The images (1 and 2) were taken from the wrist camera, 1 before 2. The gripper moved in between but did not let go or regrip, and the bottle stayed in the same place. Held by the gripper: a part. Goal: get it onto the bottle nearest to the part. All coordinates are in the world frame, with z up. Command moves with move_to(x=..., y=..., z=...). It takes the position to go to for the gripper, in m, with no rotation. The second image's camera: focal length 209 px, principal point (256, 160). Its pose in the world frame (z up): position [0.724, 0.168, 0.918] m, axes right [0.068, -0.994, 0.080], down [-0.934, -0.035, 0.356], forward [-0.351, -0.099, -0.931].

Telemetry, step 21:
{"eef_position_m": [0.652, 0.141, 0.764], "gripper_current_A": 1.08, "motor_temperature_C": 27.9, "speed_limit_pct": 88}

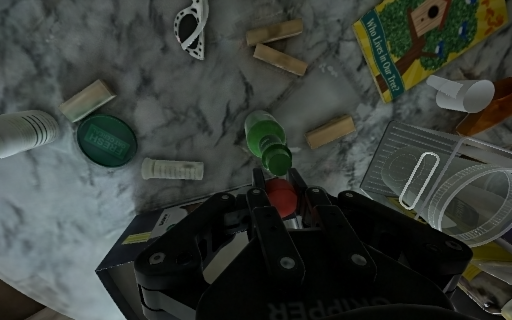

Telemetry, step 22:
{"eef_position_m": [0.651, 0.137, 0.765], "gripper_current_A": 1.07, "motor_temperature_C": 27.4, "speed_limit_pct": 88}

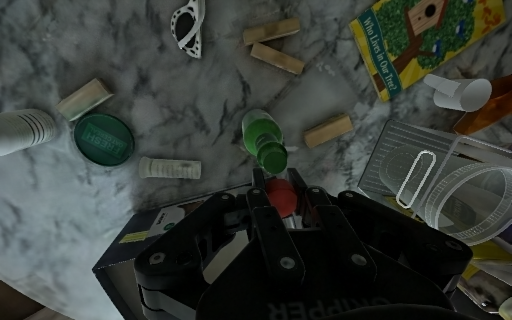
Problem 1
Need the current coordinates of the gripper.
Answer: [0.651, 0.137, 0.765]

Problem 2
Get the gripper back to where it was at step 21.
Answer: move_to(x=0.652, y=0.141, z=0.764)

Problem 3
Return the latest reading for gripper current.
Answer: 1.07 A
